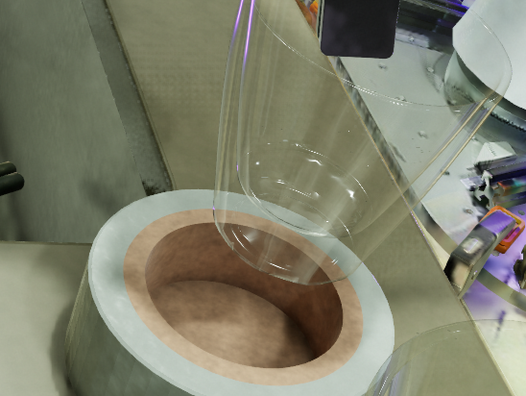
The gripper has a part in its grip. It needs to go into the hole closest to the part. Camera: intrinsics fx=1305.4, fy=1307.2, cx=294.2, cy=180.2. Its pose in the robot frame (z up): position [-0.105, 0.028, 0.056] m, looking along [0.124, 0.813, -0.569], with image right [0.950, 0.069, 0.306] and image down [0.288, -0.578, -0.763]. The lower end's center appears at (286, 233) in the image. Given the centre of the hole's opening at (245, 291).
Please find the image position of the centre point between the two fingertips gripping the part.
(352, 46)
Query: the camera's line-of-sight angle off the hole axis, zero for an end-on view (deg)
50
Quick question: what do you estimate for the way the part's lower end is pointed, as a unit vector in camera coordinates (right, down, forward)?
[-0.34, 0.75, 0.56]
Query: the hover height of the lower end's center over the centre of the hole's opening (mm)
11
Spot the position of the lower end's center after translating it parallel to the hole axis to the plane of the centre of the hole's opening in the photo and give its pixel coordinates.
(274, 261)
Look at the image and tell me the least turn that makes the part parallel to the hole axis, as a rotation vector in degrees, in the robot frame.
[0, -2, 0]
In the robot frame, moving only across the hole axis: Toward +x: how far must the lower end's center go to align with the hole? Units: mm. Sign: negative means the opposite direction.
-7
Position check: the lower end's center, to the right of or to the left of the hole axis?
Right
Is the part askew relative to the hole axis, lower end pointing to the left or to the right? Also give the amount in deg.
2° left
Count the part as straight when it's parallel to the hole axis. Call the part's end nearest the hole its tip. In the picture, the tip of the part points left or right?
left
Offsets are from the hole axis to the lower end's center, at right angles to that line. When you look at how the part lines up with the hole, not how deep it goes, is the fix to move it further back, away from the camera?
No
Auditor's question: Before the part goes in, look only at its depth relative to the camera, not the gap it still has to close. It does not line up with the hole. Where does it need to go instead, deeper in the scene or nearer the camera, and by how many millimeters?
Nearer the camera, 18 mm
